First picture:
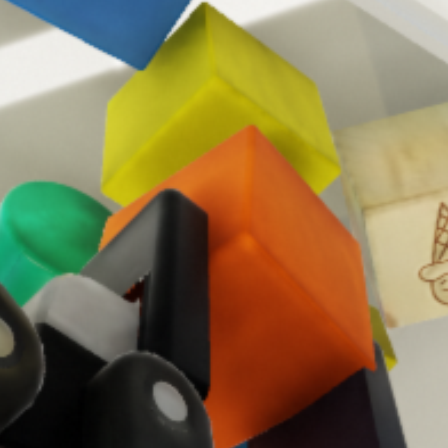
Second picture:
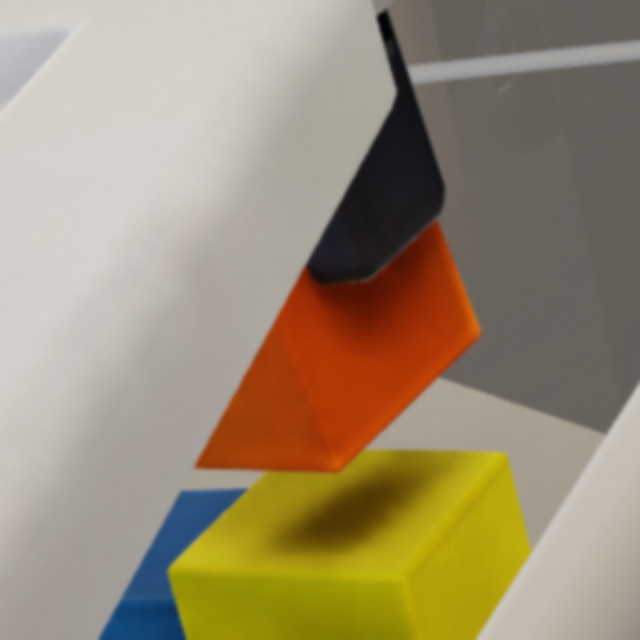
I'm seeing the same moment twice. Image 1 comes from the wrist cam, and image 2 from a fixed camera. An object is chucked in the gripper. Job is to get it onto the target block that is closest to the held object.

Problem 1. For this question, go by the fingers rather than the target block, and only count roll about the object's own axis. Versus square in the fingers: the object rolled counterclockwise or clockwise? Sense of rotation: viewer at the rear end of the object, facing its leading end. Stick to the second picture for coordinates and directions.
clockwise

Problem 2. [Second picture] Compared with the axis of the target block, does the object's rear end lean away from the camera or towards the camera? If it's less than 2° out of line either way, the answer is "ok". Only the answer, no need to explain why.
ok

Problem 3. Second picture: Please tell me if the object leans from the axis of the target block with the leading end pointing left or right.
right

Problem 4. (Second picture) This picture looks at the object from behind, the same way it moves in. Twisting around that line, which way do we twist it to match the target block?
Counterclockwise.

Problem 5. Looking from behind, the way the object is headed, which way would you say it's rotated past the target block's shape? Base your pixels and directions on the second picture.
Clockwise.

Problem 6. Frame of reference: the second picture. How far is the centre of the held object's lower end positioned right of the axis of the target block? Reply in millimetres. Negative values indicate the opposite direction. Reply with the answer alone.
0
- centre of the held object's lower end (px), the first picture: (233, 230)
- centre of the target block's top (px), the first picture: (223, 184)
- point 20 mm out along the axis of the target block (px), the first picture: (236, 258)
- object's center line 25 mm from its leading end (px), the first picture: (229, 343)
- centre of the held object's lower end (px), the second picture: (318, 401)
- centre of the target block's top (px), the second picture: (340, 504)
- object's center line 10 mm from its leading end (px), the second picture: (289, 326)
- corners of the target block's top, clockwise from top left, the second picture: (162, 563), (285, 443), (513, 447), (400, 572)
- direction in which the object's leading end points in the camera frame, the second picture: [0.31, 0.88, 0.36]
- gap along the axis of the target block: 13 mm
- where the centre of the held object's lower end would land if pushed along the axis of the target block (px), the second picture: (342, 504)
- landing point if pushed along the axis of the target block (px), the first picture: (225, 183)
